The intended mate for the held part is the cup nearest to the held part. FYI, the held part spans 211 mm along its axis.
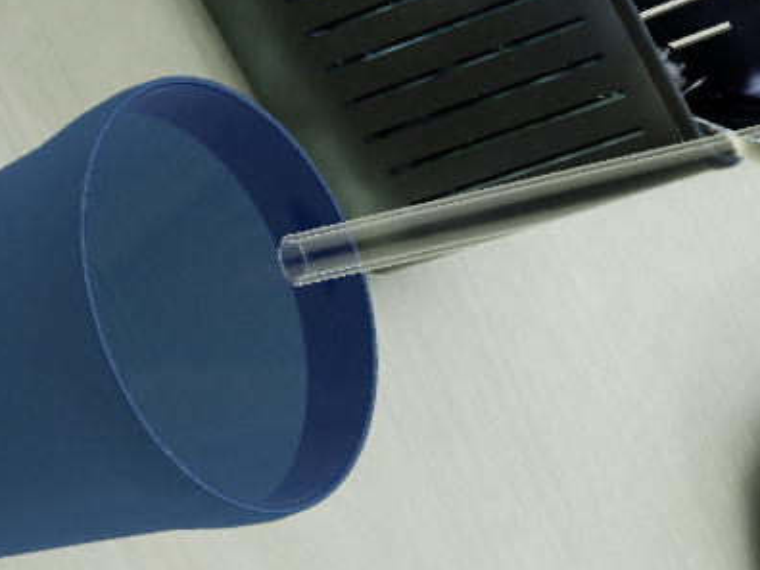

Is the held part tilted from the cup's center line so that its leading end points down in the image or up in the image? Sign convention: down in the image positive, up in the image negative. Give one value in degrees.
-6
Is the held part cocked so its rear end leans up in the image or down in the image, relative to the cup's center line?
down
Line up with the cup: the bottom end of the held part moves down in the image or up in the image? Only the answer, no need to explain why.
down
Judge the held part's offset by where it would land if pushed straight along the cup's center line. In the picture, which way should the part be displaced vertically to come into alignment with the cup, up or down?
Down
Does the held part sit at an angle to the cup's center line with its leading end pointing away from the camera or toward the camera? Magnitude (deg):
toward, 4°
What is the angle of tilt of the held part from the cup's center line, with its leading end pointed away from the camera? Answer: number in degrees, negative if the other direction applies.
-4
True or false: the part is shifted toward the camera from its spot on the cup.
True
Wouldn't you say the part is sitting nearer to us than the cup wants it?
Yes
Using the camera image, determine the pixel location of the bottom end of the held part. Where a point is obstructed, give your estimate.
(292, 260)
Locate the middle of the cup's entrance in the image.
(236, 293)
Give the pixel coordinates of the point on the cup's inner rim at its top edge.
(162, 85)
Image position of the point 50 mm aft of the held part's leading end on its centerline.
(526, 207)
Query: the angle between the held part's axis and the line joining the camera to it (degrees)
58°
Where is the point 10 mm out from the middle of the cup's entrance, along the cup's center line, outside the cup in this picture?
(276, 279)
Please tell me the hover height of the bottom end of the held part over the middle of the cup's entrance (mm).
17.0 mm
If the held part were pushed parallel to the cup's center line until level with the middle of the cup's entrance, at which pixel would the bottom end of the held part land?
(223, 285)
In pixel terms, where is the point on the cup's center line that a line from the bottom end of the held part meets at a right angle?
(305, 269)
